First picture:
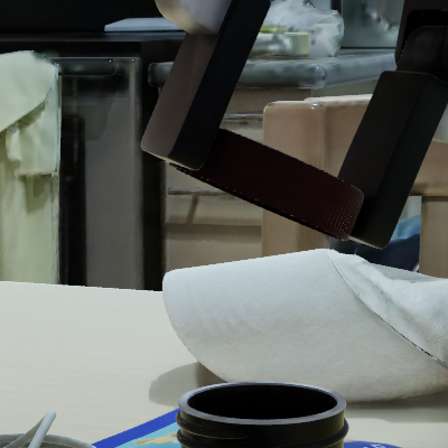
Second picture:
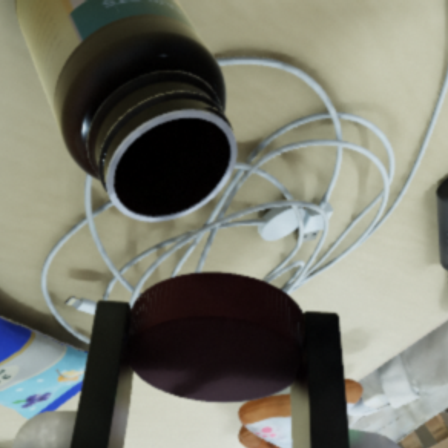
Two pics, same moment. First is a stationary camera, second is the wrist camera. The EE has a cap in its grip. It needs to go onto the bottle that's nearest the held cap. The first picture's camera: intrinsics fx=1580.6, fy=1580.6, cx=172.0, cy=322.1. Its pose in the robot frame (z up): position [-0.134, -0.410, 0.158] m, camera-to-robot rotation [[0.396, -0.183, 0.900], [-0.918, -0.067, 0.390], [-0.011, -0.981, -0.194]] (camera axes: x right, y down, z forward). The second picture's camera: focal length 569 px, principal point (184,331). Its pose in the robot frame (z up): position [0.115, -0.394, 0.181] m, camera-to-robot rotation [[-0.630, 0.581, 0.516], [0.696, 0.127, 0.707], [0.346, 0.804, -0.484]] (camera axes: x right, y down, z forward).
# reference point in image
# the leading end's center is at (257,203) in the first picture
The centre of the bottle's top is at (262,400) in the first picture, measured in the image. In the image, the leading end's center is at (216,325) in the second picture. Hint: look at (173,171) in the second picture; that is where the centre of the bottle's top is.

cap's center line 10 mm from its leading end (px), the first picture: (276,160)
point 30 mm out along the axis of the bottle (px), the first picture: (262,258)
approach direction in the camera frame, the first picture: [0.01, 0.98, 0.19]
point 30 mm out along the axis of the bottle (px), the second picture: (217,259)
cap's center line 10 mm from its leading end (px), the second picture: (214,362)
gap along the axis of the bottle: 39.9 mm
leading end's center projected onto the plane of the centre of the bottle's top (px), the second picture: (161,207)
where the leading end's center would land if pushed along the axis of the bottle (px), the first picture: (257,386)
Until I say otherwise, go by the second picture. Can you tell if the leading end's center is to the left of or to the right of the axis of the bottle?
left
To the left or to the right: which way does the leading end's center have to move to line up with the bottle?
right
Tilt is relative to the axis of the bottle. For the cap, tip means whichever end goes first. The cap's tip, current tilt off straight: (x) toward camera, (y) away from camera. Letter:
y
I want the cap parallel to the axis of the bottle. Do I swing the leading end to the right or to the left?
left
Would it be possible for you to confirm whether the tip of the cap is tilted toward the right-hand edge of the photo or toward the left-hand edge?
It is tilted toward the right-hand edge.
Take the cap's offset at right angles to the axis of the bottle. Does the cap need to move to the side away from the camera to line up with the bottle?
No
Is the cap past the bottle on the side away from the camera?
Yes
